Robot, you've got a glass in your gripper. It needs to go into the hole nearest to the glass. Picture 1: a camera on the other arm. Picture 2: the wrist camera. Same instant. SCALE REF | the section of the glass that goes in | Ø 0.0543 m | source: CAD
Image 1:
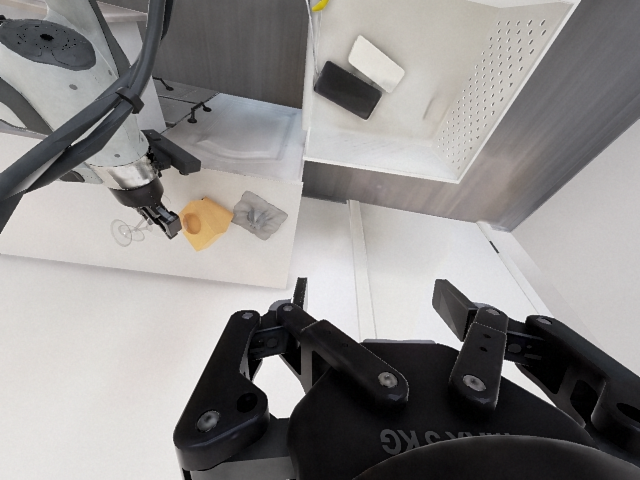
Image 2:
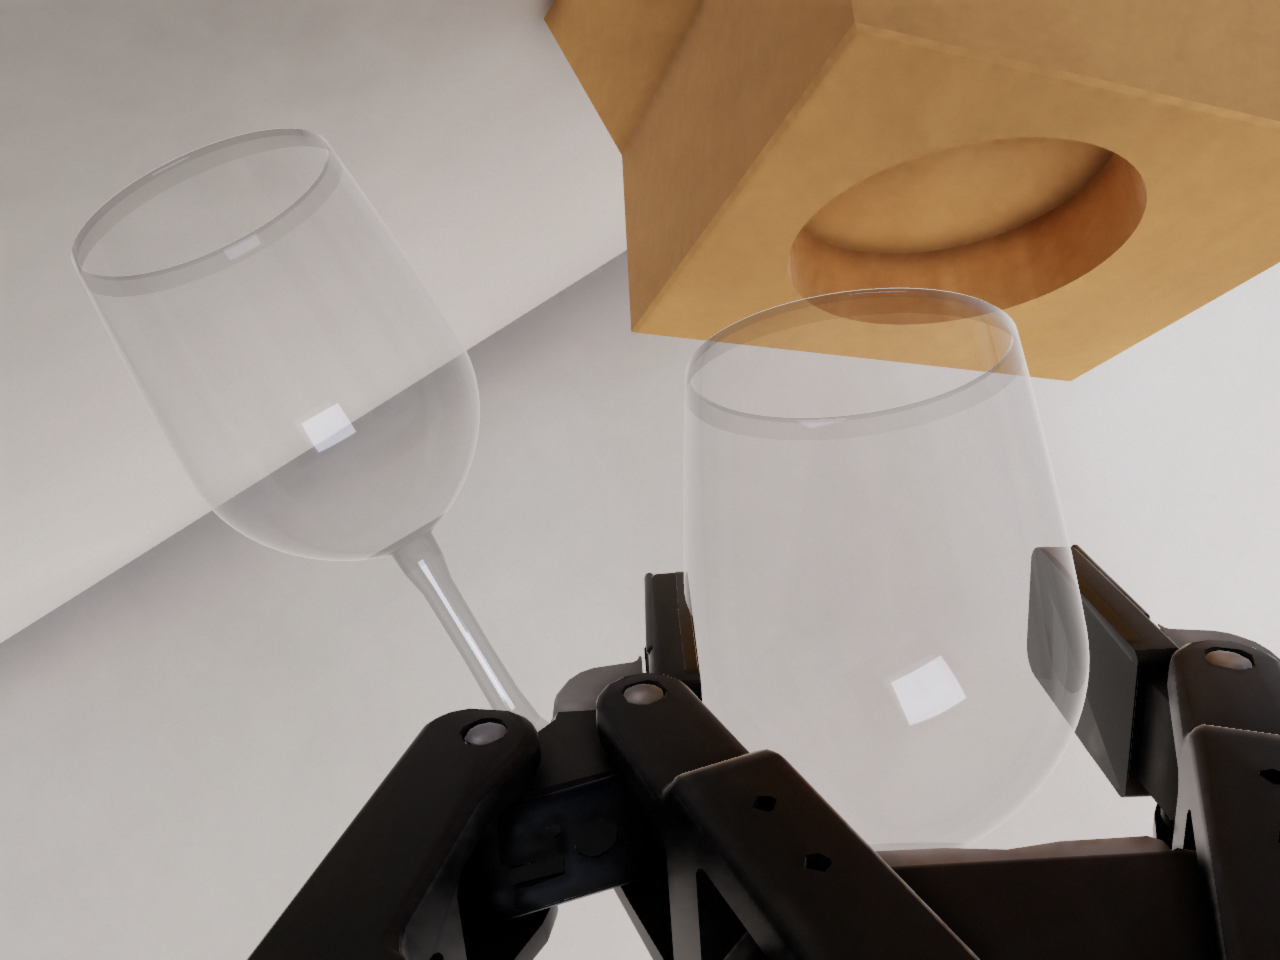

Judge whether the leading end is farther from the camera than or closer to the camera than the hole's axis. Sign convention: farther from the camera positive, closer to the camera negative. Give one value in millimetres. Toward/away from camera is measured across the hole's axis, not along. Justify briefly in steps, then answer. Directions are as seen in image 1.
Image 1: leading end at (179, 221), hole at (191, 223)
Image 2: leading end at (846, 361), hole at (959, 245)
Let g be the gap along the axis, d the offset away from image 1's camera, and s the offset downward in image 1
s ≈ -10.4 mm
In image 1 it looks 24.5 mm out along the axis: 0.72 g + 0.69 d + 0.01 s = 24.5
In image 2 it looks -19.8 mm across the axis (right is positive): -0.92 d + 0.39 s = -19.8
Solving: g = 17.8 mm, d = 17.1 mm
So: 17.1

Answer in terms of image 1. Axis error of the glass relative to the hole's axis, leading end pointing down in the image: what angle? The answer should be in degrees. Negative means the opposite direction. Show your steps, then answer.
Leading end at (179, 221)
50 mm back along its center line: (160, 225)
If it were straight, that would be at (160, 224)
The difference has a component of 0.4 px down in the image
At about 0.46 px/mm, that's 0.4 / 0.46 = 0.9 mm
Its tail end leans asin(0.9 / 50) = 1° that way, so its leading end points up in the image
So: -1

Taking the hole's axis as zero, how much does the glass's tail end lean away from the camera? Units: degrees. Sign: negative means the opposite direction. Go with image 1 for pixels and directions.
1

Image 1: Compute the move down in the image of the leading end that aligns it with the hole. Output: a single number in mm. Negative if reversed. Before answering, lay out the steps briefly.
Leading end at (179, 221), hole at (191, 223)
Gap along the axis ≈ 17.6 mm
Pushed straight in, it lands at (185, 220)
Its miss has a component of 4.3 px up in the image
Scale that way ≈ 0.41 px/mm
Offset = 4.3 / 0.41 = 10.5 mm
So: 10.5
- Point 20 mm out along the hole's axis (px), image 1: (185, 225)
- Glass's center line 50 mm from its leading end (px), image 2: (882, 677)
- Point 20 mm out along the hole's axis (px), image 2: (978, 357)
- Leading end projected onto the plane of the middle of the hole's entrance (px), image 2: (834, 265)
